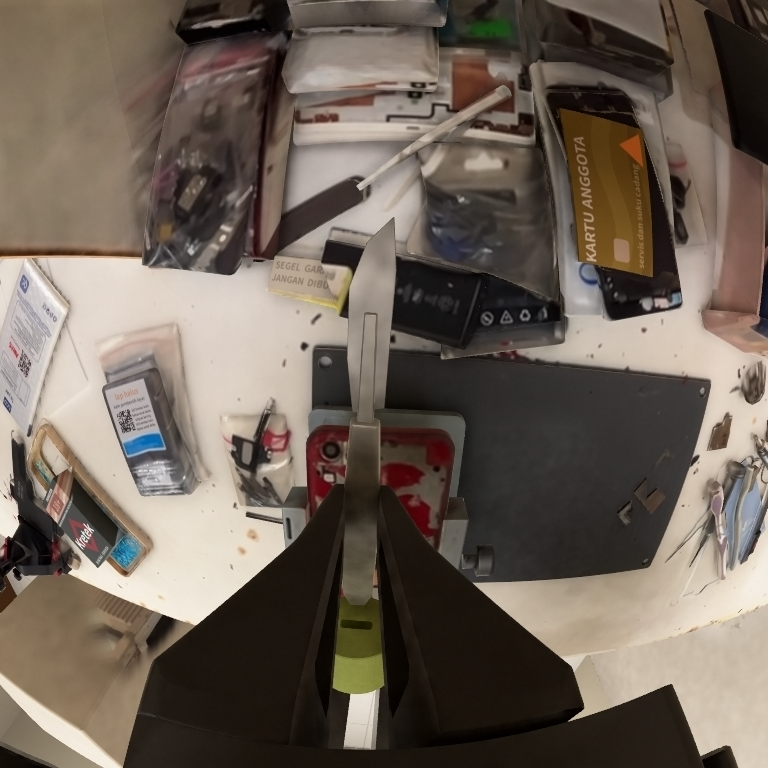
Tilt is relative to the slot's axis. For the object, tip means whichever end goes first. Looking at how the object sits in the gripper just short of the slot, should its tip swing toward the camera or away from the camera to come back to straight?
Its tip should swing 18.3° toward the camera.

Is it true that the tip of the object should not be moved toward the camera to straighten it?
No

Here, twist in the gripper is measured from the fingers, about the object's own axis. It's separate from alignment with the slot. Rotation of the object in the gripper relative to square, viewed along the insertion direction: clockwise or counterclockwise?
Clockwise

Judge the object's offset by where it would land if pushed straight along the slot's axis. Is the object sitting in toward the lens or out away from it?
out

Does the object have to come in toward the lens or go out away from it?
in

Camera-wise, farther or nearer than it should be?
Farther
